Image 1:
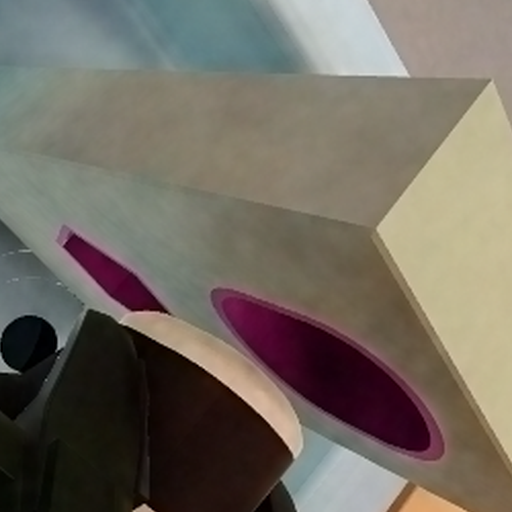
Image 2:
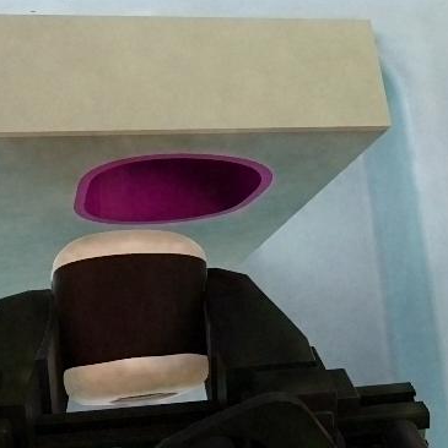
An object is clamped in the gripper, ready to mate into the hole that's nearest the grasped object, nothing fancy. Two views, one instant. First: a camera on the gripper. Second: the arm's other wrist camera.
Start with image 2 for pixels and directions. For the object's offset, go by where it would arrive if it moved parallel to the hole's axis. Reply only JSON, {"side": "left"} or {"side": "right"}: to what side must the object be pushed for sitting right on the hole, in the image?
{"side": "right"}
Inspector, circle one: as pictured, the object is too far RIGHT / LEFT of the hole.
Left
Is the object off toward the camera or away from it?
away
